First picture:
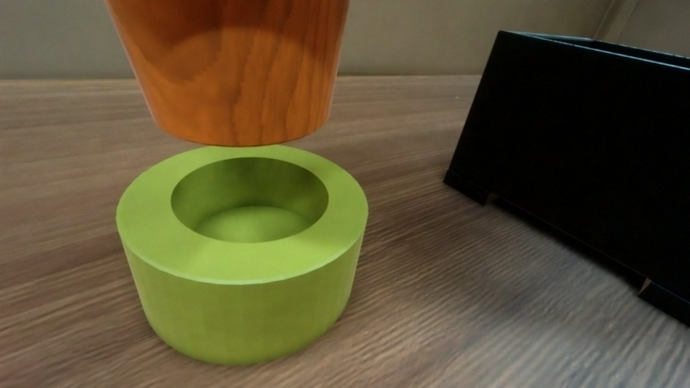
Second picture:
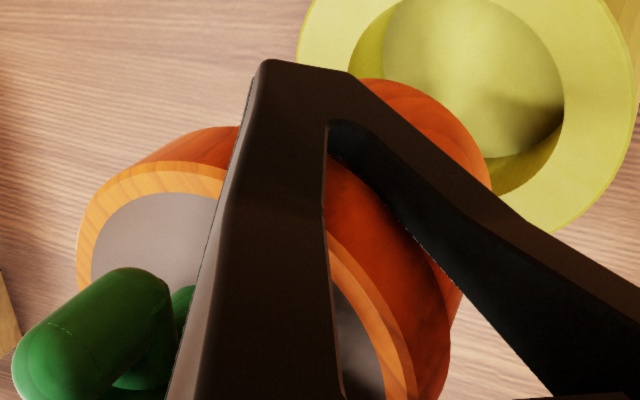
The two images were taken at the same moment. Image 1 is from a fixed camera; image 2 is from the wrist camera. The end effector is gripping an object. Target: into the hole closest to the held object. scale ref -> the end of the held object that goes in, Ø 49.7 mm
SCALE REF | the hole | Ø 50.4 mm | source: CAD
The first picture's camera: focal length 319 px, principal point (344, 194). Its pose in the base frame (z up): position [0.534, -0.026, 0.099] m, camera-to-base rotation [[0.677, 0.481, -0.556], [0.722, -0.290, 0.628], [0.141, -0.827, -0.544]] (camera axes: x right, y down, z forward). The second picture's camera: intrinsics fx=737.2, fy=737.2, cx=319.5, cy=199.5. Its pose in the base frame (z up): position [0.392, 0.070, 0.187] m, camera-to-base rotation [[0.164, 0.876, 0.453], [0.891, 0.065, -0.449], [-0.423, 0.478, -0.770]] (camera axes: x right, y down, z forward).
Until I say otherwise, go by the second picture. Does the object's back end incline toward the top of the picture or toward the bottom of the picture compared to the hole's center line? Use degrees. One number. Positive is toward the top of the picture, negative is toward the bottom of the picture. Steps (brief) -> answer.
Leading end at (385, 182)
20 mm back along its center line: (339, 229)
If it were straight, that would be at (345, 233)
The difference has a component of 2.2 px toward the top of the picture
At about 4.6 px/mm, that's 2.2 / 4.6 = 0.5 mm
Its back end leans asin(0.5 / 20) = 1° that way, so its leading end points toward the bottom of the picture
=> 1
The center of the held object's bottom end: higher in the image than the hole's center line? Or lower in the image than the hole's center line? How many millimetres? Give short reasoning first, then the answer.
Leading end at (385, 182), hole at (448, 103)
Gap along the axis ≈ 30.0 mm
Pushed straight in, it lands at (431, 123)
Its miss has a component of 22.2 px toward the bottom of the picture
Scale that way ≈ 4.0 px/mm
Offset = 22.2 / 4.0 = 5.6 mm
=> 5.6 mm lower
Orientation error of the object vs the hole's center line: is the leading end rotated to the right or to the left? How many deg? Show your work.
Leading end at (385, 182)
20 mm back along its center line: (339, 229)
If it were straight, that would be at (345, 233)
The difference has a component of 6.1 px to the left
At about 5.27 px/mm, that's 6.1 / 5.27 = 1.2 mm
Its back end leans asin(1.2 / 20) = 3° that way, so its leading end points to the right
=> 3° right
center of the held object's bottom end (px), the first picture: (247, 112)
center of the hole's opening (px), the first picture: (254, 192)
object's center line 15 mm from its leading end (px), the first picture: (241, 53)
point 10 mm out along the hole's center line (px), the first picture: (254, 166)
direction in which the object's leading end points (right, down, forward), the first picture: [-0.08, 0.83, 0.56]
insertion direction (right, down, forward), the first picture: [-0.14, 0.83, 0.54]
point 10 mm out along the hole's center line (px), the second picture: (435, 121)
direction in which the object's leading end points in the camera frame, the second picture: [0.47, -0.44, 0.76]
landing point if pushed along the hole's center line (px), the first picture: (249, 203)
